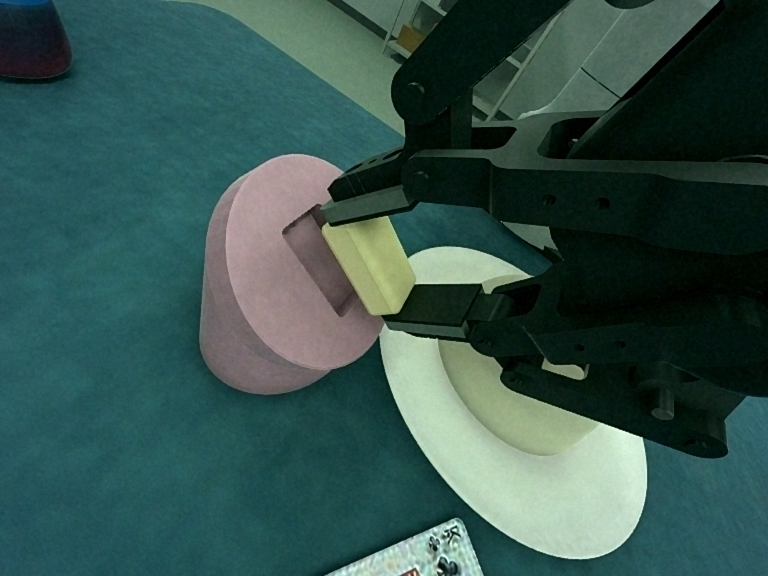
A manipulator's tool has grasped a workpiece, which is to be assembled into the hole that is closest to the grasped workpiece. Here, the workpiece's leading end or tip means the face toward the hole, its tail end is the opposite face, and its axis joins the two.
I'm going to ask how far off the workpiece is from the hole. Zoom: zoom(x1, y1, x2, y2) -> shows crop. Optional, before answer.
zoom(230, 160, 450, 380)
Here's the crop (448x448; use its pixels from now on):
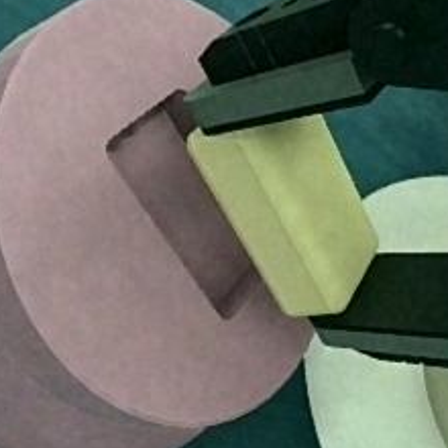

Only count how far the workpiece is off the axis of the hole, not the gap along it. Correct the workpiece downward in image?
No

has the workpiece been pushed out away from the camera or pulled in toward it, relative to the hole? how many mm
pushed out away from the camera, 1.1 mm

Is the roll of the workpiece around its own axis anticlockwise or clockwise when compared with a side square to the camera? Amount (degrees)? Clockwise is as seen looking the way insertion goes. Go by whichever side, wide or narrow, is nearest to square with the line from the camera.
anticlockwise, 28 degrees

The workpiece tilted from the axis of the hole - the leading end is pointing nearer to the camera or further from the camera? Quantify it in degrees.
nearer, 4 degrees
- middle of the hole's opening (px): (204, 205)
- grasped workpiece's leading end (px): (261, 204)
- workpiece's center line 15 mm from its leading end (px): (324, 192)
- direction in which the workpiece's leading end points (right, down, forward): [-0.83, 0.11, 0.54]
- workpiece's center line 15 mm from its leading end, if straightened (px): (320, 191)
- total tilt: 5 degrees
